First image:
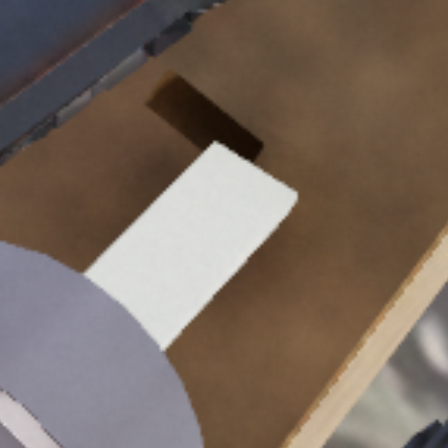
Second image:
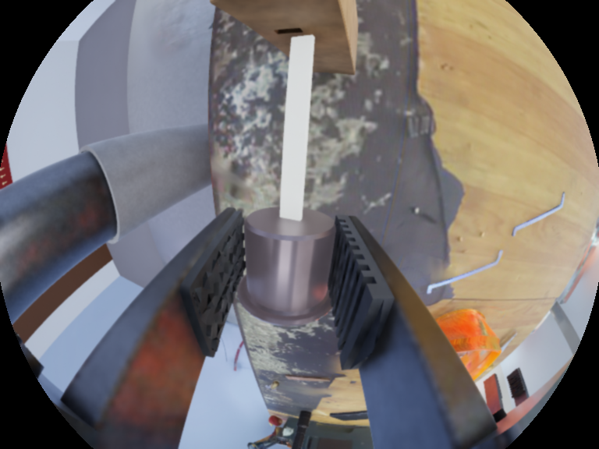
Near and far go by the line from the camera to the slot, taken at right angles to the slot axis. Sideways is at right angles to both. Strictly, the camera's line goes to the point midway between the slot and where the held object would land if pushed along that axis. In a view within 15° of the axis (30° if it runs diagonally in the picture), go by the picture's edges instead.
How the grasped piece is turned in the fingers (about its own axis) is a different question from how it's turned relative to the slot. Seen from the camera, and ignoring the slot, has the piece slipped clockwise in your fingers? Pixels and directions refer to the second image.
No
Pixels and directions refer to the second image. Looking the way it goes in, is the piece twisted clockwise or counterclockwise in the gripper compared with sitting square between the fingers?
It's twisted counterclockwise in the gripper.
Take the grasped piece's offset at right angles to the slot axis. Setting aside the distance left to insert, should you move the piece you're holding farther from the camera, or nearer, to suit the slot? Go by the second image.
Farther
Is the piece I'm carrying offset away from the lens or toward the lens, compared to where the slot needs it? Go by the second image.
It's offset toward the lens.
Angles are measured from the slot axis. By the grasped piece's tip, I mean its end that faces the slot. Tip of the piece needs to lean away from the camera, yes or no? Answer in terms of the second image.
No
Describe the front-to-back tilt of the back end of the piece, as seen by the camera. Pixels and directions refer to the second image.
Leaning toward the camera
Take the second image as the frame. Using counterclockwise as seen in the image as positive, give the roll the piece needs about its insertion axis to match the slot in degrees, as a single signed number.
-6
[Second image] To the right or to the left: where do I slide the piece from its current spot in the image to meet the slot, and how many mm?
To the left, 4.8 mm
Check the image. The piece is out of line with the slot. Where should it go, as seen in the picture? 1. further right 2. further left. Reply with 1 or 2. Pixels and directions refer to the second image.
2
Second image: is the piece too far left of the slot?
no
